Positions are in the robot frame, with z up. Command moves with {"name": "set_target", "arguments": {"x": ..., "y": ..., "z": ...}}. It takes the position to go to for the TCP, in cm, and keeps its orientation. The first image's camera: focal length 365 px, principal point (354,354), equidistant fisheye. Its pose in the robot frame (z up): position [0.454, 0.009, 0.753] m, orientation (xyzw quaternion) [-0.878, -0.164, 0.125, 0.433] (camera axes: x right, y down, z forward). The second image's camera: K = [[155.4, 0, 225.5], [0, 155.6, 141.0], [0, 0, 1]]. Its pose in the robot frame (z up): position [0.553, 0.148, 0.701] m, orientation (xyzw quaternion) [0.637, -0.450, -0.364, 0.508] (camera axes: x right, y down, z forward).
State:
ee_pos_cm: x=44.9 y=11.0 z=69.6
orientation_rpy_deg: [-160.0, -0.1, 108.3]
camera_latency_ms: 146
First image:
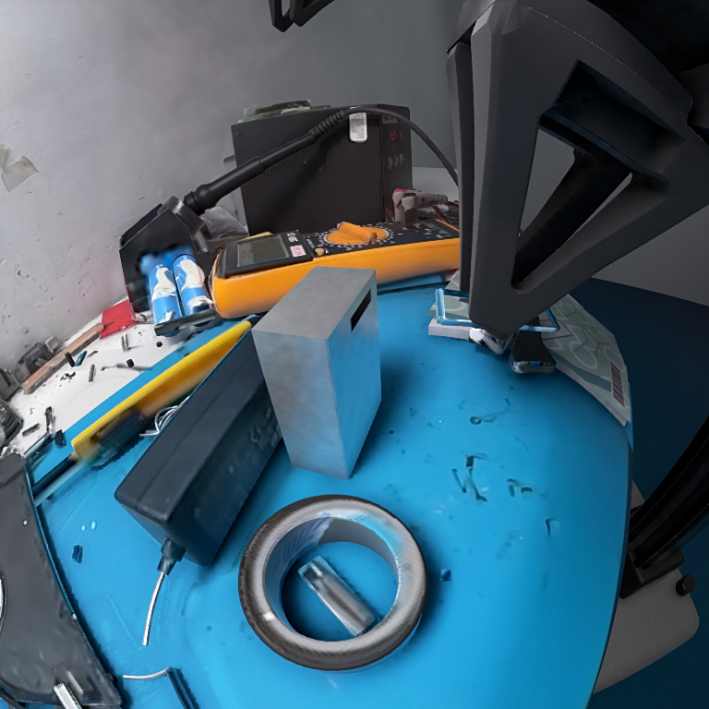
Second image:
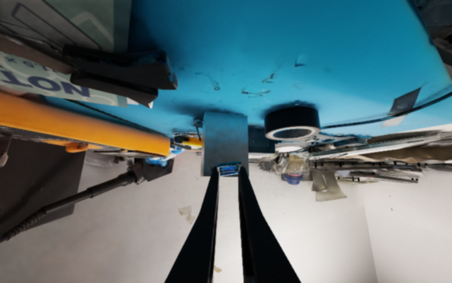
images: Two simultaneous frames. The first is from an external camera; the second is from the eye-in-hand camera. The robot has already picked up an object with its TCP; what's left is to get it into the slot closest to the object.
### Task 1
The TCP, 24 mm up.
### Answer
{"name": "set_target", "arguments": {"x": 44.9, "y": 11.0, "z": 72.0}}
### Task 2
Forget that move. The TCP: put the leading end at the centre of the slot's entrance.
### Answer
{"name": "set_target", "arguments": {"x": 42.5, "y": 10.8, "z": 69.2}}
